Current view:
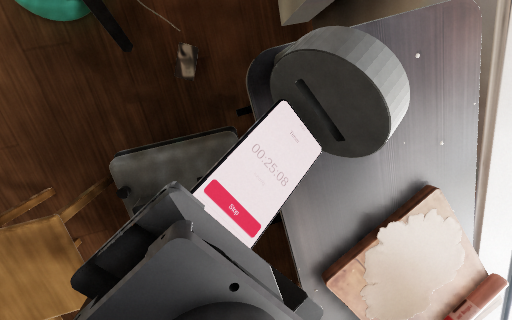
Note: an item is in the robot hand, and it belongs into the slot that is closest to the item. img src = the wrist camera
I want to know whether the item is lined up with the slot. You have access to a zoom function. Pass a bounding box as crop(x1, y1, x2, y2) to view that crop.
crop(210, 80, 430, 300)
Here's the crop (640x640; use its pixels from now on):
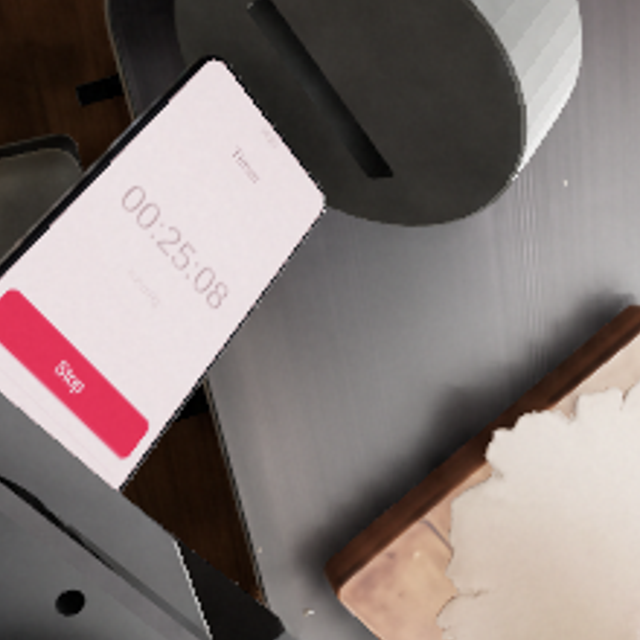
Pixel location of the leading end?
(269, 128)
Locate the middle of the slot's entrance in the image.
(322, 94)
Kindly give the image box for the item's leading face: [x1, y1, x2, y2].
[208, 52, 328, 196]
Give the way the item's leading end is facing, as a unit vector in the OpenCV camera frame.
[0.61, -0.69, 0.38]
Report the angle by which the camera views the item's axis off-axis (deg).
53°
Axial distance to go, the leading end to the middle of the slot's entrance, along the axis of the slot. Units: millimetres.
10.2 mm
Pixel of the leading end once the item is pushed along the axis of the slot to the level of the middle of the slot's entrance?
(285, 110)
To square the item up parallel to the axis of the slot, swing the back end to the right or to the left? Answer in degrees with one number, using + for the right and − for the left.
-1
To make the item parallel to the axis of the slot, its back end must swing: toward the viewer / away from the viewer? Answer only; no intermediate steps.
away
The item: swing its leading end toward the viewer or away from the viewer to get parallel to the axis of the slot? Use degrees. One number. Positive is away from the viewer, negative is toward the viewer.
-5
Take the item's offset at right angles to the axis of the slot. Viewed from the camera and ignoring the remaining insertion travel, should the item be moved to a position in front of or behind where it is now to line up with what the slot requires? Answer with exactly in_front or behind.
in_front
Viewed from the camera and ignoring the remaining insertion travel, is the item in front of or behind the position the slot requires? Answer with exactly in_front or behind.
behind
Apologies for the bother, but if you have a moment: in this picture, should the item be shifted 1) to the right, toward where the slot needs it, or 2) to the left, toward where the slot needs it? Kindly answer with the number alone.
1
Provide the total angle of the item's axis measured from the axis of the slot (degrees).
5°
